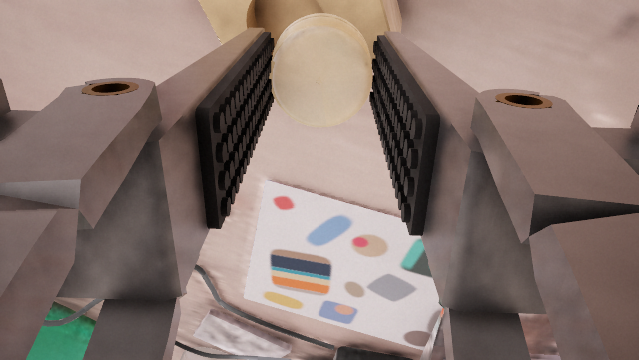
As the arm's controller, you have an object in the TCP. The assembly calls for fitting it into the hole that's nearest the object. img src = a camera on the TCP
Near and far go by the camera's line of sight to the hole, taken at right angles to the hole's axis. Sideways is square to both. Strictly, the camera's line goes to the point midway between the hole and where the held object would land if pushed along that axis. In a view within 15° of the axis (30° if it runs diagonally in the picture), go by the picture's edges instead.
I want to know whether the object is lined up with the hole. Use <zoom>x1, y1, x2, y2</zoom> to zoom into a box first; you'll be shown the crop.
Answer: <zoom>180, 0, 520, 340</zoom>
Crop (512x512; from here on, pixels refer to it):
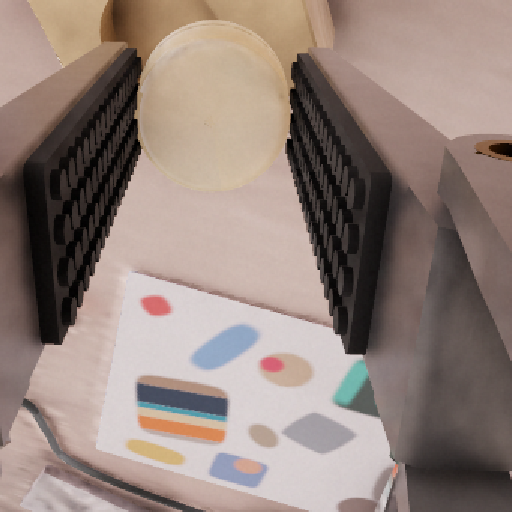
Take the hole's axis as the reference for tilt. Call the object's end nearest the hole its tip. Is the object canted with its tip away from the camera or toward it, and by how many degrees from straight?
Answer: Tip away from the camera, 17°
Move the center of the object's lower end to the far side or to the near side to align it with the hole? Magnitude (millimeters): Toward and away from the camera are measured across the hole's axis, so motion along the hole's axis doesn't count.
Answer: 10.6 mm to the far side
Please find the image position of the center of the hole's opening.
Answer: [161, 42]
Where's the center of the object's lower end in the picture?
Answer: [213, 96]
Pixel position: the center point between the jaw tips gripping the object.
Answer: [215, 105]
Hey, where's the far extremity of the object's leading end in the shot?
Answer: [184, 160]
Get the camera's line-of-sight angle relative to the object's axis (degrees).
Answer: 15
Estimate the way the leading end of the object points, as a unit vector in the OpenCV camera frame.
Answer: [0.02, -0.50, 0.87]
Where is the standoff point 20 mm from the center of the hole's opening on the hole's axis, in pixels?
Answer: [140, 82]
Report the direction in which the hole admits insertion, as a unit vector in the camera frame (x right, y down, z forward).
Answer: [0.18, -0.68, 0.71]
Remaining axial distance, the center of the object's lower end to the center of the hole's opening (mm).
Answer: 29.7 mm
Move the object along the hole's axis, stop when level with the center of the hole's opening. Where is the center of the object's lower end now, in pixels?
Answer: [235, 33]
